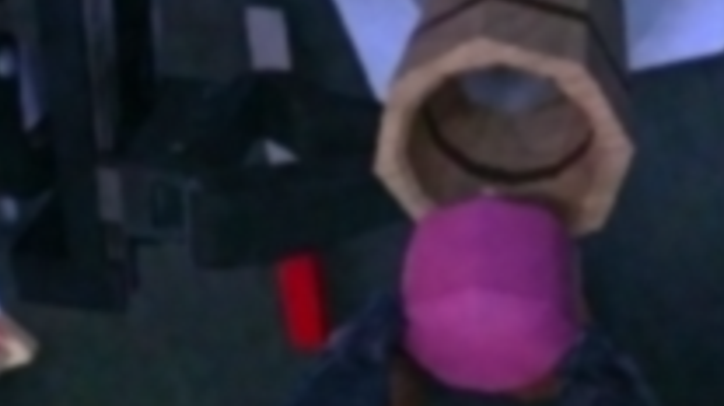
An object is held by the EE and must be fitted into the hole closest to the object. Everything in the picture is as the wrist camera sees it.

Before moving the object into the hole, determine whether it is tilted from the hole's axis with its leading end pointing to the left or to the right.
left

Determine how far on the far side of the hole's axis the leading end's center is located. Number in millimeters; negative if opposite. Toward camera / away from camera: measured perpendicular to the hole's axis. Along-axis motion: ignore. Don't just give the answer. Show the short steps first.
Leading end at (494, 229), hole at (502, 159)
Gap along the axis ≈ 7.2 mm
Pushed straight in, it lands at (499, 204)
Its miss has a component of 45.2 px further from the camera
Scale that way ≈ 4.67 px/mm
Offset = 45.2 / 4.67 = 9.7 mm
Answer: 9.7

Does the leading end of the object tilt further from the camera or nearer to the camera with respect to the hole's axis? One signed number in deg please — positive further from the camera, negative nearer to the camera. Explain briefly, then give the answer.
If it were straight, the object would be seen about 39° from end-on
It's seen about 54° from end-on
Its rear end leans 54 - 39 = 15° further from the camera, so its leading end points nearer to the camera
Answer: -15
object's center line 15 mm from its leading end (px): (489, 306)
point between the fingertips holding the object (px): (484, 310)
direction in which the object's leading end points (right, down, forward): [0.01, -0.78, 0.63]
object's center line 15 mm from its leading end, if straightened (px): (483, 289)
